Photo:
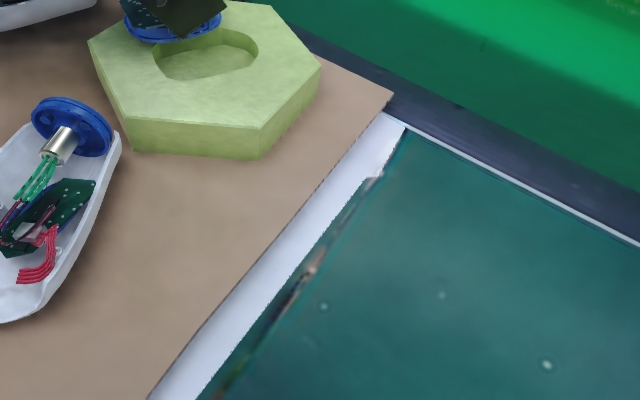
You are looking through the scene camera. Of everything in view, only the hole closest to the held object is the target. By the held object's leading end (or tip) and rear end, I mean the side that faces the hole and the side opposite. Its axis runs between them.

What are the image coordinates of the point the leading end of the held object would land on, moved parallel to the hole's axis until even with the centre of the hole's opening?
x=176, y=26
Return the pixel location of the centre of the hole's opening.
x=207, y=52
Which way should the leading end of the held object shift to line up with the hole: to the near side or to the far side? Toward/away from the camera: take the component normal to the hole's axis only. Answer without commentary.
Near side
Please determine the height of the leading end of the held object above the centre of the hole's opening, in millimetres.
1.3
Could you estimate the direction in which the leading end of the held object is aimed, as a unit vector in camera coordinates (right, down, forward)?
[-0.13, 0.59, 0.79]
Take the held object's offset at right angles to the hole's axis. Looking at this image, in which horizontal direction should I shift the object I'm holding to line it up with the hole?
To the right.
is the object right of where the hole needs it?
no
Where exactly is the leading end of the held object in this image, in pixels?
x=175, y=24
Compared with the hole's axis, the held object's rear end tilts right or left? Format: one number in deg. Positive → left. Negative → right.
0
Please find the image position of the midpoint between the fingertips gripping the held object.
x=188, y=0
